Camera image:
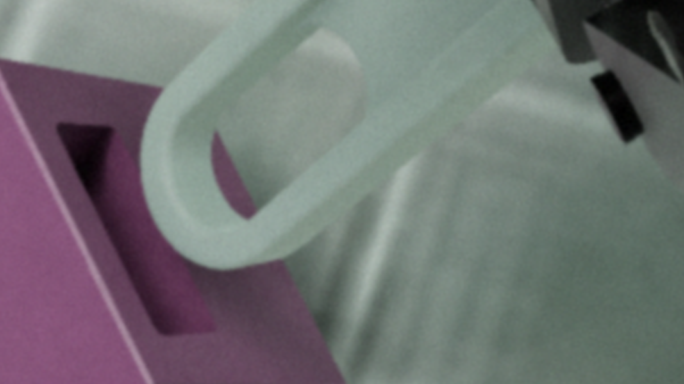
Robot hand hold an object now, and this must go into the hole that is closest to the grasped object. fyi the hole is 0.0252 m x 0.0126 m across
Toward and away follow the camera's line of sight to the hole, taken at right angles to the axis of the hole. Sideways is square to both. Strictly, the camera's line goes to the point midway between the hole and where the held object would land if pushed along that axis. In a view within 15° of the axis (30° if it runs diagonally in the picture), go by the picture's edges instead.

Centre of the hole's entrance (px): [136, 228]
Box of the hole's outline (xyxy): [50, 118, 221, 336]
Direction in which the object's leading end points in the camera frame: [-0.62, 0.48, 0.63]
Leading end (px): [173, 216]
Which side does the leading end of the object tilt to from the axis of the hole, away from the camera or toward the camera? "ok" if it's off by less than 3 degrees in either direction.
Away
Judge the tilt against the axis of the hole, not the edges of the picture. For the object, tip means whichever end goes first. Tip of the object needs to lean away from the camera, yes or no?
No
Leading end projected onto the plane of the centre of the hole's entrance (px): [155, 229]
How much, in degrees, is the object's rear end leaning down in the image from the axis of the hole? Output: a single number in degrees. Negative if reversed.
-4.7
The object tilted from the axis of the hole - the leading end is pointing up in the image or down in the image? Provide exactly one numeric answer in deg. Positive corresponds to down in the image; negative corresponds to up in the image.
4.7
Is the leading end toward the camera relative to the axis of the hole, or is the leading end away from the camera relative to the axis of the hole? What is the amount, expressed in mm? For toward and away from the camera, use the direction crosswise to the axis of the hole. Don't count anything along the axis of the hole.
4 mm away
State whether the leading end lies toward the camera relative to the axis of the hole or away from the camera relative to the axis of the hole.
Away
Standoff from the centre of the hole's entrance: 2 mm
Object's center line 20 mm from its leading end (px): [301, 105]
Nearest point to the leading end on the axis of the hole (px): [154, 215]
